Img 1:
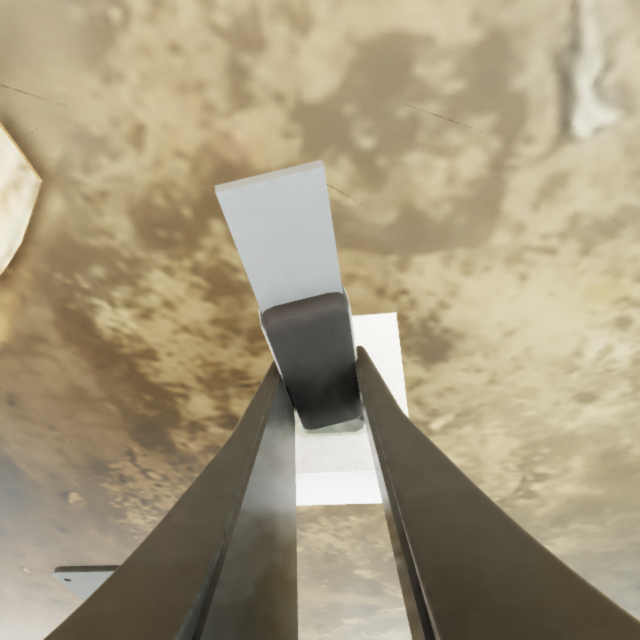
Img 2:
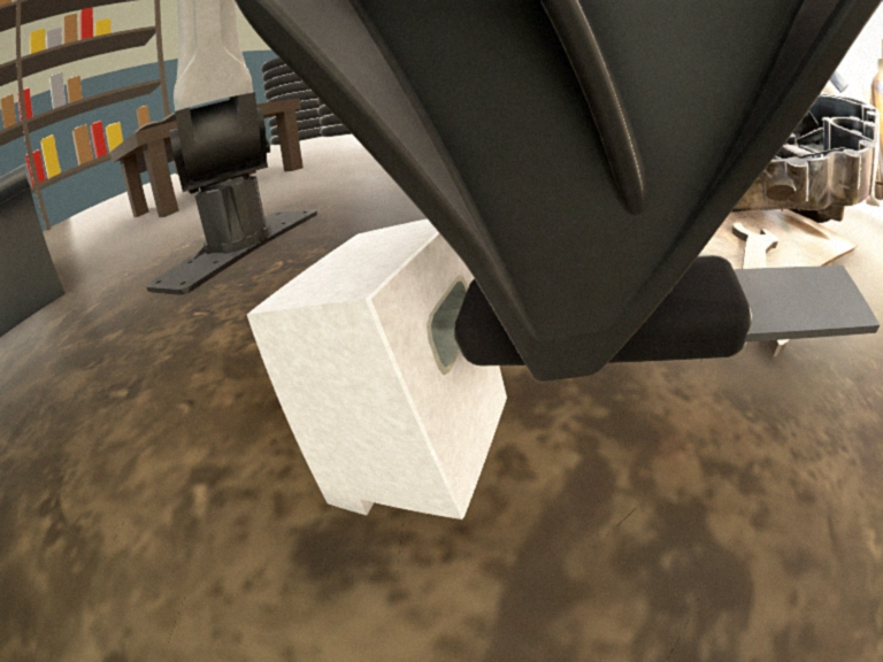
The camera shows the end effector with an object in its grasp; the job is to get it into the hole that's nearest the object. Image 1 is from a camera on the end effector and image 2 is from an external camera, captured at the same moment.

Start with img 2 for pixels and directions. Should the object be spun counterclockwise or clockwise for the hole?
Clockwise
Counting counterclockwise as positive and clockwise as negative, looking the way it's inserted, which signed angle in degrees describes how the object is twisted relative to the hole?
12°
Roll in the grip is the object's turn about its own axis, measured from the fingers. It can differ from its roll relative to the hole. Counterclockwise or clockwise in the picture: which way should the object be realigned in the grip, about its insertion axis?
clockwise
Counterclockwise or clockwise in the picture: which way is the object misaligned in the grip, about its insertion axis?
counterclockwise
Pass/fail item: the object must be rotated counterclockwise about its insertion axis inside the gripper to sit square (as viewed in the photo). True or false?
False
